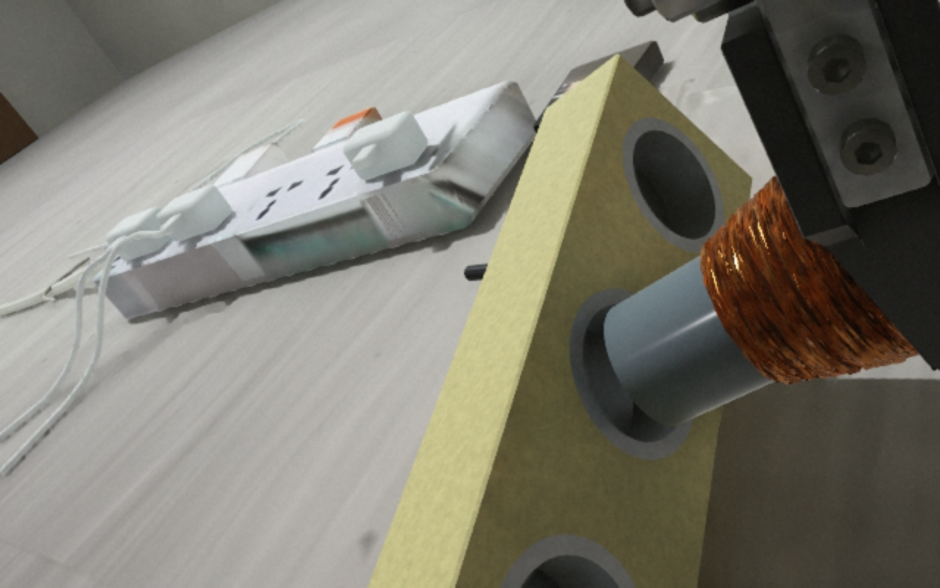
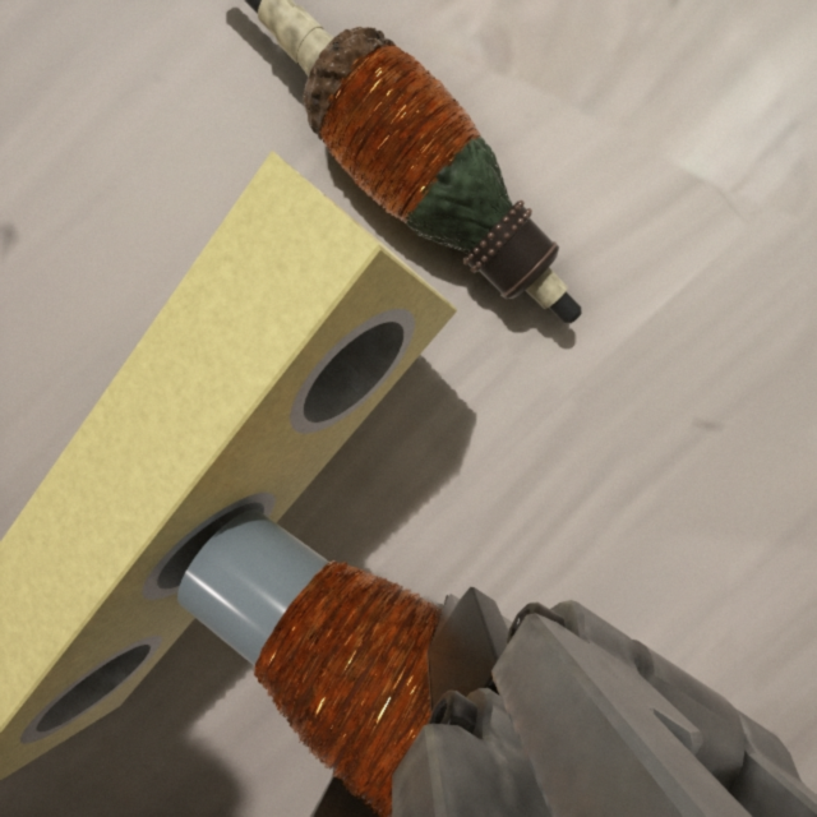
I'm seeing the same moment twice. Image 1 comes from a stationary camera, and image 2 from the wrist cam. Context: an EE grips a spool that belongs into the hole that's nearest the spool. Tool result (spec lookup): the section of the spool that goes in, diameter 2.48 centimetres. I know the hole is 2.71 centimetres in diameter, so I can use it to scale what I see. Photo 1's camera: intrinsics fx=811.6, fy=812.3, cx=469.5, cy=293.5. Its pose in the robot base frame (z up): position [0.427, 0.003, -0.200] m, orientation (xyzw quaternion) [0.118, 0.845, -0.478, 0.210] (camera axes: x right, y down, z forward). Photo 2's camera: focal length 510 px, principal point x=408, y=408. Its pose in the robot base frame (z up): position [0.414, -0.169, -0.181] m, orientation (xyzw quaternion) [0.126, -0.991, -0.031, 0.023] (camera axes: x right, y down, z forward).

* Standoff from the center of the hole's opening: 4 mm
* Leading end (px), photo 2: x=223, y=557
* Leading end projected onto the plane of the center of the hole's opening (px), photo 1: x=633, y=368
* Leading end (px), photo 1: x=648, y=363
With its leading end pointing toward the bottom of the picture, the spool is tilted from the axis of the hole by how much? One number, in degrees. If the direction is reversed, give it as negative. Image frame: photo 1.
7
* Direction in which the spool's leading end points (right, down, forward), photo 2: [-0.83, -0.50, 0.24]
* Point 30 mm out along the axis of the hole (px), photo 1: x=769, y=323
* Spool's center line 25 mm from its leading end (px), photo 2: x=310, y=625
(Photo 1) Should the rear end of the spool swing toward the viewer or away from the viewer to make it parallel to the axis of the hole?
Toward
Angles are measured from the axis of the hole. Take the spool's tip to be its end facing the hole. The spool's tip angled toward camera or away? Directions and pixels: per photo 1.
toward
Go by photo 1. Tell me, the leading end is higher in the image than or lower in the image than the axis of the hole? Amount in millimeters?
Higher, 1 mm
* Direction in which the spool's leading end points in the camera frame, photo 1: [-0.66, 0.46, 0.59]
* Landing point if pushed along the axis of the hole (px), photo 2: x=213, y=545
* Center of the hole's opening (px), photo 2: x=214, y=545
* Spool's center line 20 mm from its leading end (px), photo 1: x=739, y=316
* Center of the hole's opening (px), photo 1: x=635, y=371
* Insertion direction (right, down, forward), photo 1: [-0.58, 0.33, 0.75]
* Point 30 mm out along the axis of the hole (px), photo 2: x=299, y=650
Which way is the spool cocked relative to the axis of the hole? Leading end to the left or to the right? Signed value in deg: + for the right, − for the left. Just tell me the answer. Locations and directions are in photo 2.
-12
